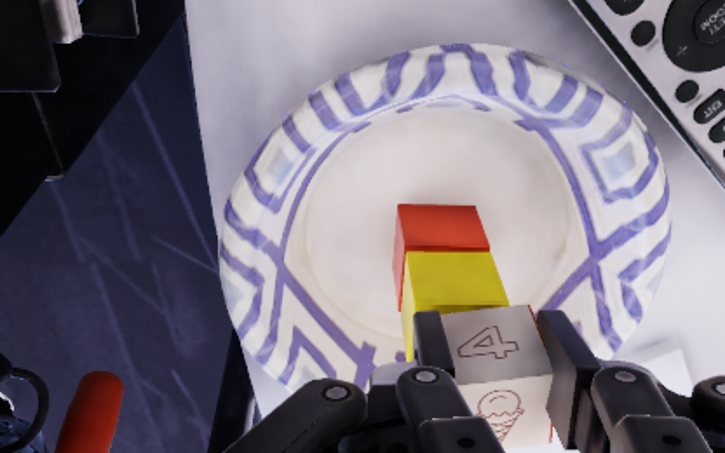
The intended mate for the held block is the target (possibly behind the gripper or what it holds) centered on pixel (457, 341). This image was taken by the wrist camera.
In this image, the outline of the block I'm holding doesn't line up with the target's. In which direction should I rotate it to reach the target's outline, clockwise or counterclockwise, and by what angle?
Clockwise, 9.0°.

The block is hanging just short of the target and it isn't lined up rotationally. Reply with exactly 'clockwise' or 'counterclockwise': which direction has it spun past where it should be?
counterclockwise

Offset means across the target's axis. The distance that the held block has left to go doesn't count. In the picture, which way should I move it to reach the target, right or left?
left

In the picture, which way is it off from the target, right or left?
right

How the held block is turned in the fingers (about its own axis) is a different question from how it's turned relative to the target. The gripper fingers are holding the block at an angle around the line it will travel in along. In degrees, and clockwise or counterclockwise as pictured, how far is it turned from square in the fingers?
7.3 degrees, counterclockwise

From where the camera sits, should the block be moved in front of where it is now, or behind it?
behind
